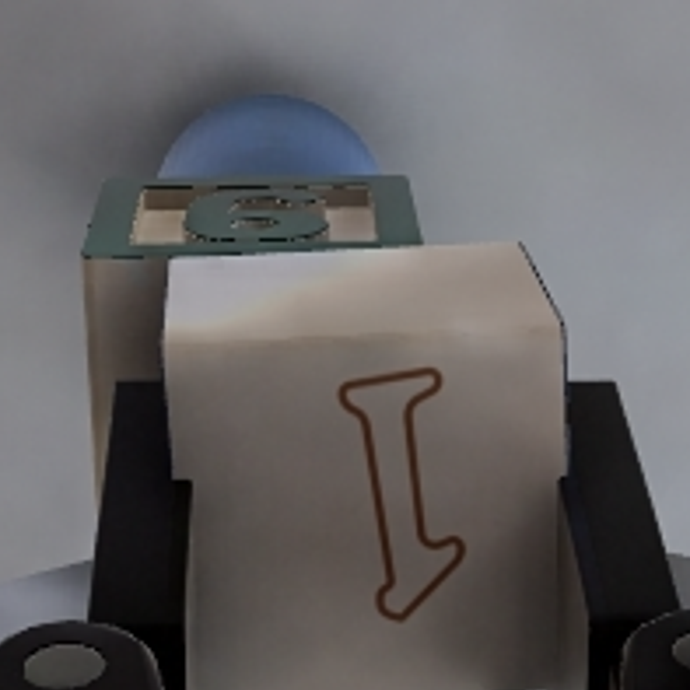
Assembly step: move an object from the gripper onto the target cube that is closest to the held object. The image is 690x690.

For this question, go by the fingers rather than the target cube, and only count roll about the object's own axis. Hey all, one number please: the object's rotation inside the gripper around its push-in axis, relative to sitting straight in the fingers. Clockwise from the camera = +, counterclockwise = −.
-3°
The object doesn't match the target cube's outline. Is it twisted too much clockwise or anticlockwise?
anticlockwise
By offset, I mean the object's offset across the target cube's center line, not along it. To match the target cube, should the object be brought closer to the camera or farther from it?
Farther
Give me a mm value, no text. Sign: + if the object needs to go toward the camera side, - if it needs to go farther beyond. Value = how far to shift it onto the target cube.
-1.0
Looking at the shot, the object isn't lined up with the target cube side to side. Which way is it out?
Right
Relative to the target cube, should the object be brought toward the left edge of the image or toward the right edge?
It should be brought toward the left edge.
